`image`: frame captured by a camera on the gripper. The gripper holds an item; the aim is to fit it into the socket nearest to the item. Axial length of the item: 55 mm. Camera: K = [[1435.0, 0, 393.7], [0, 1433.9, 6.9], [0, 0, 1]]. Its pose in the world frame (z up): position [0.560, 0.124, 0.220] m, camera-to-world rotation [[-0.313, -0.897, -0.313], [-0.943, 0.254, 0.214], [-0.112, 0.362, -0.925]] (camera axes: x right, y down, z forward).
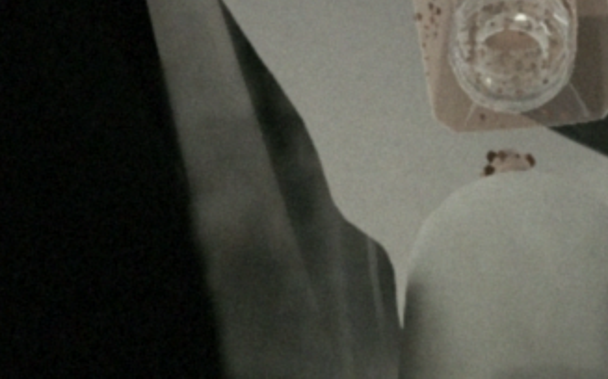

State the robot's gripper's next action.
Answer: Tilt the item's rear end 3° left and 11° away from the camera, pivoting on its leading end. Shift the item 1 mm left and 2 mm toward the camera. Then guide it straight in.
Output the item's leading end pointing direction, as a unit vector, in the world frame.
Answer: [-0.15, 0.12, -0.98]
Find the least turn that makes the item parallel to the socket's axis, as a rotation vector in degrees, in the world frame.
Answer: [-7, -9, 0]
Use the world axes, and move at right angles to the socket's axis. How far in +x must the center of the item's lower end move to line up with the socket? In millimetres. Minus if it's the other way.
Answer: 2
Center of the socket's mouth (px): [510, 62]
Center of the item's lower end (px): [508, 169]
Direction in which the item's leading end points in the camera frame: [0.04, -0.19, 0.98]
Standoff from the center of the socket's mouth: 18 mm
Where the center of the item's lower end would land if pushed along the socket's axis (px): [515, 79]
